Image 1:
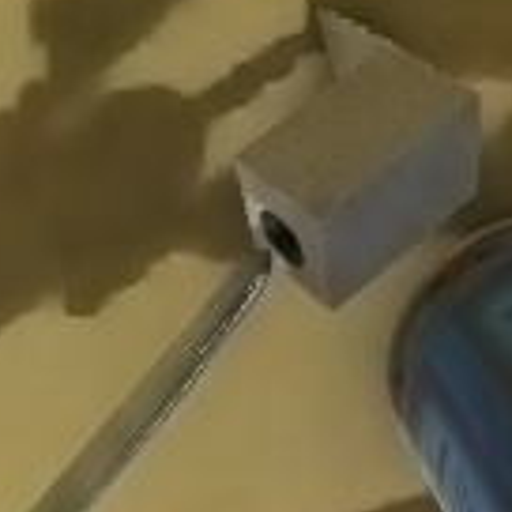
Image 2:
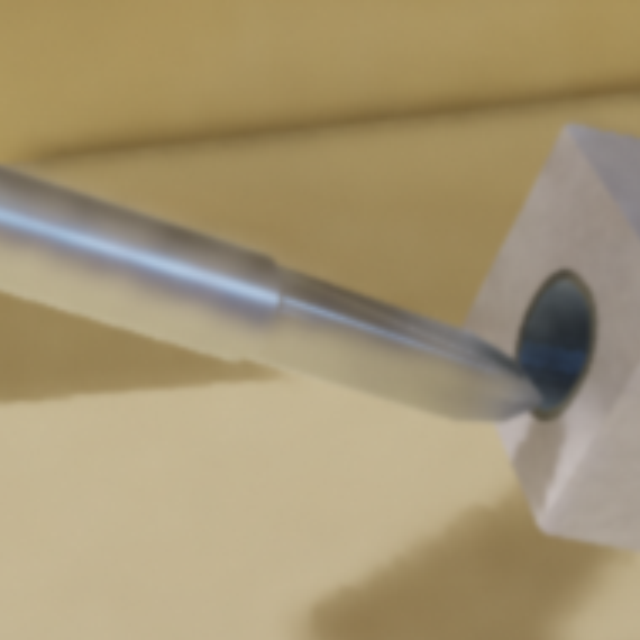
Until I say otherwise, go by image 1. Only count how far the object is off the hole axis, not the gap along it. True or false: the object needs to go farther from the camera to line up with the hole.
False
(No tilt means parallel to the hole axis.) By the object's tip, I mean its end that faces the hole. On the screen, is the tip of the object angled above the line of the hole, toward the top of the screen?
Yes
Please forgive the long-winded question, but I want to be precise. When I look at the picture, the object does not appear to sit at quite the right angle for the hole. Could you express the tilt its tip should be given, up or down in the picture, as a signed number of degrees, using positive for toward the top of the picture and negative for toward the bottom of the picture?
-13.6°
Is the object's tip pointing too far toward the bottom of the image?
No
